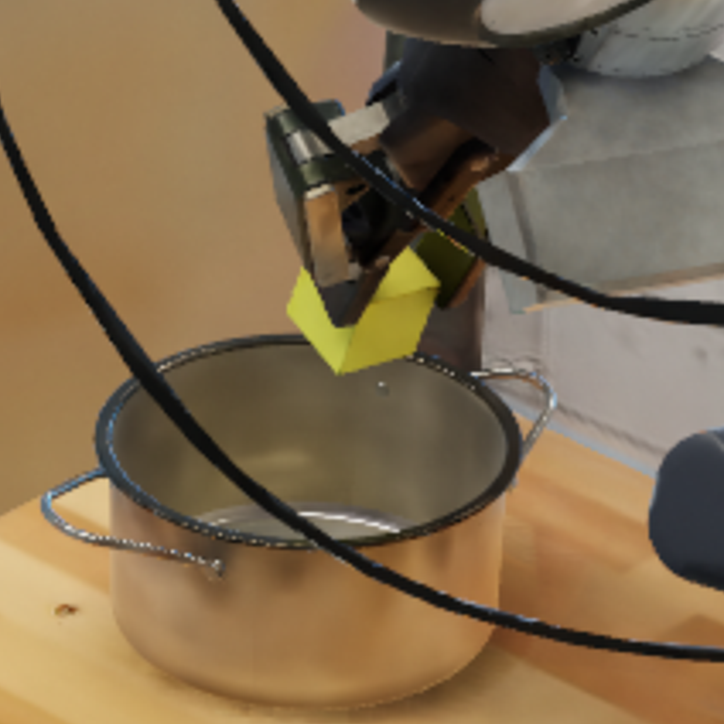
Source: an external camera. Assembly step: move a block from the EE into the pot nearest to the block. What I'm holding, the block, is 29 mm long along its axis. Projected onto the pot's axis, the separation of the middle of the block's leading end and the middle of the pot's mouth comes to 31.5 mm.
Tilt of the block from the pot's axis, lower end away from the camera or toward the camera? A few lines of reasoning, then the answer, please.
Lower end at (349, 333)
10 mm back along its center line: (358, 309)
If it were straight, that would be at (350, 303)
The difference has a component of 3.6 px toward the camera
At about 1.61 px/mm, that's 3.6 / 1.61 = 2.2 mm
Its back end leans asin(2.2 / 10) = 13° that way, so its lower end points away from the camera
Answer: Away
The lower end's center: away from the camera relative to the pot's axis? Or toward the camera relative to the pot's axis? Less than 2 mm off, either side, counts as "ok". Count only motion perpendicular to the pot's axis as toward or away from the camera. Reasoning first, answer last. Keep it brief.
Lower end at (349, 333), pot at (309, 435)
Gap along the axis ≈ 31.5 mm
Pushed straight in, it lands at (346, 424)
Its miss has a component of 12.9 px away from the camera
Scale that way ≈ 1.65 px/mm
Offset = 12.9 / 1.65 = 7.8 mm
Answer: Away
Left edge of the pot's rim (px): (110, 429)
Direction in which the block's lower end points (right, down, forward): [-0.27, 0.70, 0.66]
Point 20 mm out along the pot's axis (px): (310, 378)
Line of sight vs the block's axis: 49°
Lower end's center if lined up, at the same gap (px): (311, 344)
